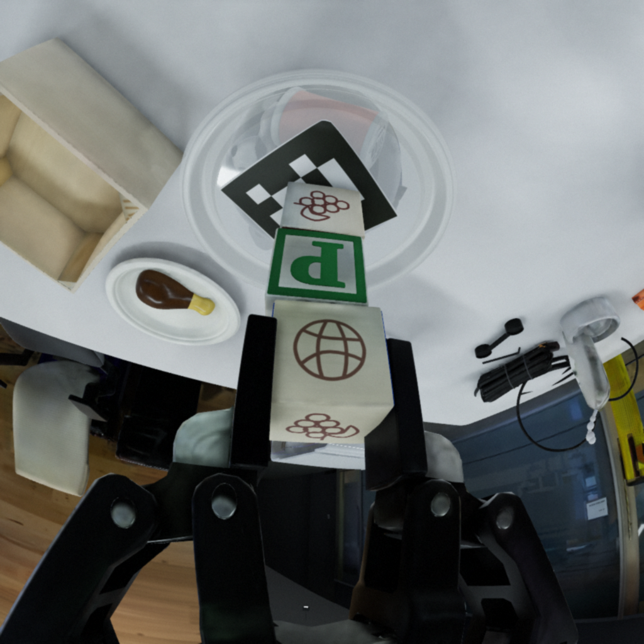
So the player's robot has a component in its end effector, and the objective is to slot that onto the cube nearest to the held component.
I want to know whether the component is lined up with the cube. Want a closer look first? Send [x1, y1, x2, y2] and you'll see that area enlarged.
[220, 230, 470, 480]
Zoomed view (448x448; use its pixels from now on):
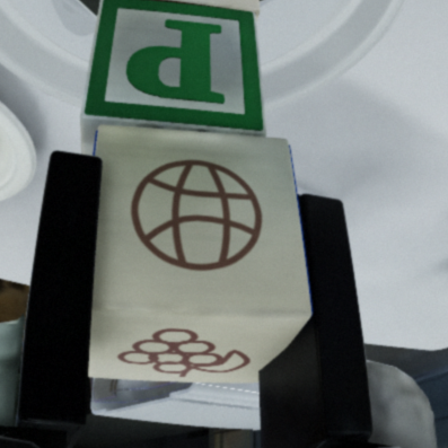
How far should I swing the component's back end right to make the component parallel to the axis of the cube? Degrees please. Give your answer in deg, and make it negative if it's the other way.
-1
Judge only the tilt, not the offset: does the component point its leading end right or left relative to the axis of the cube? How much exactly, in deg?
left, 1°
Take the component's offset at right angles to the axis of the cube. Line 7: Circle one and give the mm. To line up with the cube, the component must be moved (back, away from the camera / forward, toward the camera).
Back, away from the camera, 1.8 mm
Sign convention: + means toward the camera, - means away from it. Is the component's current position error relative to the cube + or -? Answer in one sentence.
The error is +.
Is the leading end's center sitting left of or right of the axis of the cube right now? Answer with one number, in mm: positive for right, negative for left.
+3.3
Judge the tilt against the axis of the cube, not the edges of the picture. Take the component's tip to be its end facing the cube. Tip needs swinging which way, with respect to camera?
Toward the camera.
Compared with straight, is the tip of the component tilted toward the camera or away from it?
The tip is tilted 5° away from the camera.
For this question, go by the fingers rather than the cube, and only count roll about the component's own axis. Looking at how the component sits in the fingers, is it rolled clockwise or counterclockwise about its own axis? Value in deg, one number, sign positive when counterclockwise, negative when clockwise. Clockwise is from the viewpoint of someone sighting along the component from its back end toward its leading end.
+8
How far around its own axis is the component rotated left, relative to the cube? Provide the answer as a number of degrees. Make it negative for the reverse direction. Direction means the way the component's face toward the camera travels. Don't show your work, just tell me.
+1
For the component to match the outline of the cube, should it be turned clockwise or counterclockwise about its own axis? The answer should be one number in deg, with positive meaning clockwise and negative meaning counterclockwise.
+1
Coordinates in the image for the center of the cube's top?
(165, 175)
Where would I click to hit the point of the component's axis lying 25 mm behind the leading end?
(184, 325)
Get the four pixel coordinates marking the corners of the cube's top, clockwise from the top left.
(78, 115), (269, 133), (231, 221), (82, 209)
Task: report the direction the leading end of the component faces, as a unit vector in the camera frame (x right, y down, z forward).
[0.00, -0.78, 0.62]
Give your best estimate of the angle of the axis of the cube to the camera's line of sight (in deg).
58°
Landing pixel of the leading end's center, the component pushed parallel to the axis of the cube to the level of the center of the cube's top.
(184, 170)
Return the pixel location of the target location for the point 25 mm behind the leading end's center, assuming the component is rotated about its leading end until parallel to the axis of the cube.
(180, 330)
